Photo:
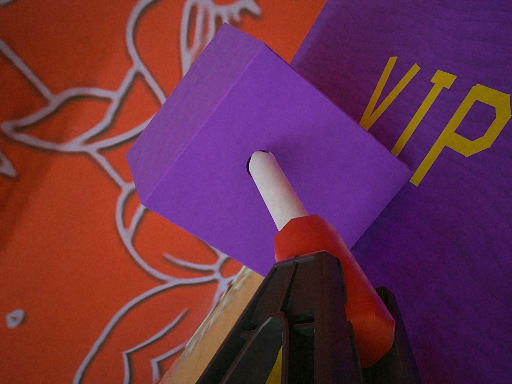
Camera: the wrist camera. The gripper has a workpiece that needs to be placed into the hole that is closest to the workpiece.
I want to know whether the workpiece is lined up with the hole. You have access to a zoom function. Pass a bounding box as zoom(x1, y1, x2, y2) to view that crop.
zoom(190, 100, 330, 240)
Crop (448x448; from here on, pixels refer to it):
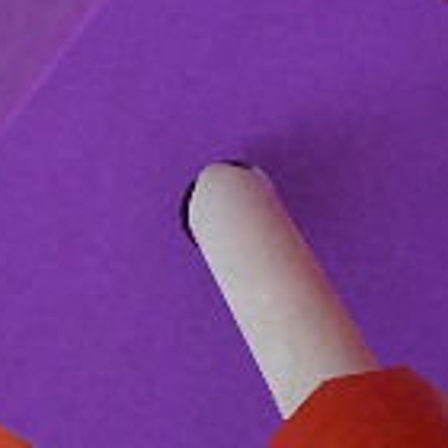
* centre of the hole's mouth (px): [228, 208]
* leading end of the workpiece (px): [216, 180]
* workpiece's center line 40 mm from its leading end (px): [346, 419]
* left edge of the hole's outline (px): [180, 213]
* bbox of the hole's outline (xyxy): [180, 160, 275, 255]
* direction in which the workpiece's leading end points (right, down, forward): [-0.23, -0.49, 0.84]
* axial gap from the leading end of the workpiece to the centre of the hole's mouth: 5.1 mm
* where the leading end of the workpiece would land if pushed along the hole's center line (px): [200, 162]
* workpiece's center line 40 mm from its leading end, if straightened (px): [385, 365]
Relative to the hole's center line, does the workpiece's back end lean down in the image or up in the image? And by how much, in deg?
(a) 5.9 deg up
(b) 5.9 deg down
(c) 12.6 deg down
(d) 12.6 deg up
b
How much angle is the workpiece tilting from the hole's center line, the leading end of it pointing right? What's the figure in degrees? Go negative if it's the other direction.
4.0
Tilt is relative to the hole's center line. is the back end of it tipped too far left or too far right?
left
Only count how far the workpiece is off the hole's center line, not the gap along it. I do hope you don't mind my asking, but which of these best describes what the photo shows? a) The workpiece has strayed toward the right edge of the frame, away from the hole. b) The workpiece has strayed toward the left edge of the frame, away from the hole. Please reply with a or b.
b
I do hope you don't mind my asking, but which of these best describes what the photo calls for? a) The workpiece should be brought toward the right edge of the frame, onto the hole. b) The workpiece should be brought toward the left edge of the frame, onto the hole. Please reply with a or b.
a
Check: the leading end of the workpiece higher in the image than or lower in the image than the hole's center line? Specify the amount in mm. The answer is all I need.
higher, 4.9 mm
